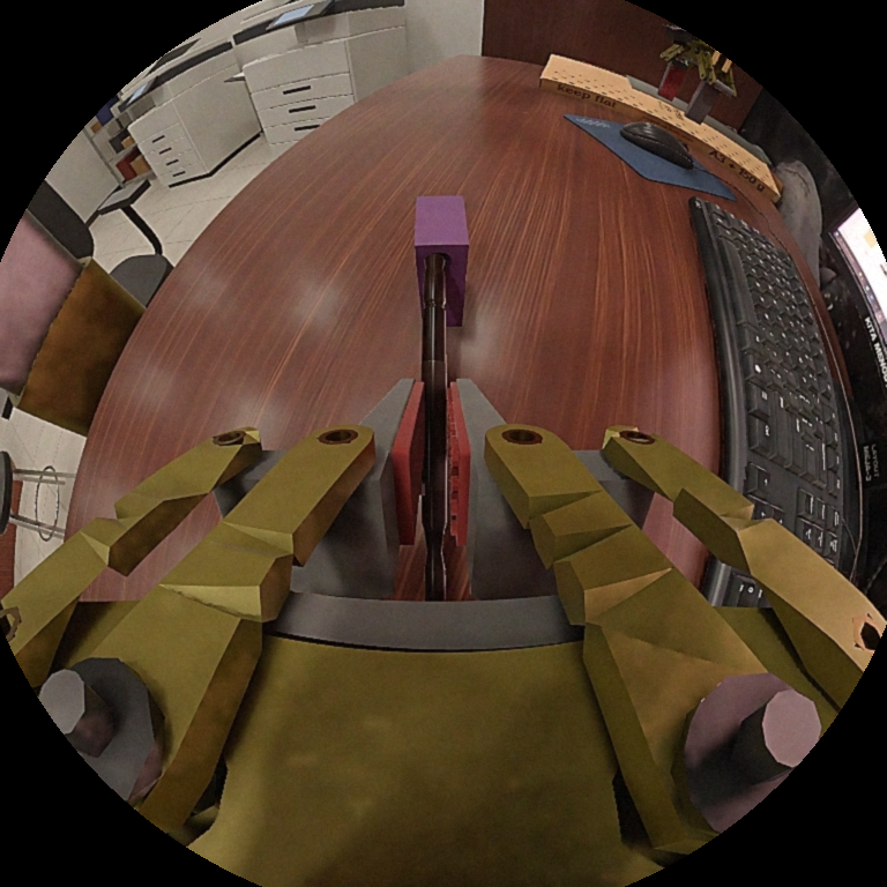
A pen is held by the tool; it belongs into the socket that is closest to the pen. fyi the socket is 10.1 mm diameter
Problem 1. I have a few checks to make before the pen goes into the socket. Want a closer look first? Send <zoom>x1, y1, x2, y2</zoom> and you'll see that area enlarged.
<zoom>400, 210, 520, 330</zoom>
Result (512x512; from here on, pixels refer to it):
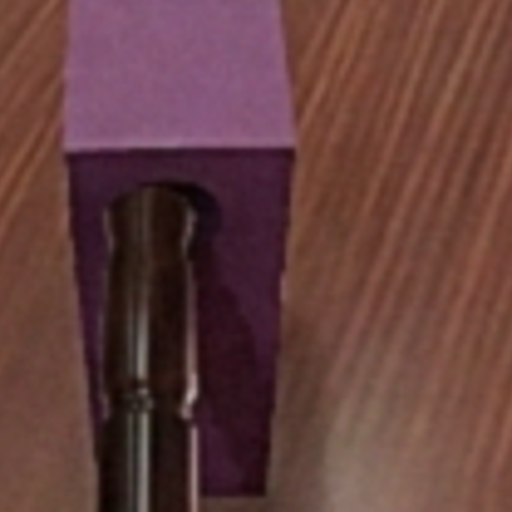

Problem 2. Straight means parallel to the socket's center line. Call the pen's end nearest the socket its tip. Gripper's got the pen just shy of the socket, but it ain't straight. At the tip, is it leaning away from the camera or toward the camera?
Toward

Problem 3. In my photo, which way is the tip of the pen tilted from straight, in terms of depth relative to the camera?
Toward the camera

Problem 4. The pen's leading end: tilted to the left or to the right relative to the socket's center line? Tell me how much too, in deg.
right, 1.2 deg

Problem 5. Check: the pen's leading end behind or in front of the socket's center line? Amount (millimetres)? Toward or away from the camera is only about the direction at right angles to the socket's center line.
in front, 3.1 mm
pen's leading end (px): [148, 206]
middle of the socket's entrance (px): [169, 217]
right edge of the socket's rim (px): [222, 216]
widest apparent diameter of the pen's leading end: 89 px
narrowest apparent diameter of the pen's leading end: 46 px
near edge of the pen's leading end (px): [147, 182]
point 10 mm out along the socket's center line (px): [171, 290]
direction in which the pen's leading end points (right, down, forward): [0.00, -1.00, 0.02]
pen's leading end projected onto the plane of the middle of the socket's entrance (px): [148, 195]
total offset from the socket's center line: 3.6 mm
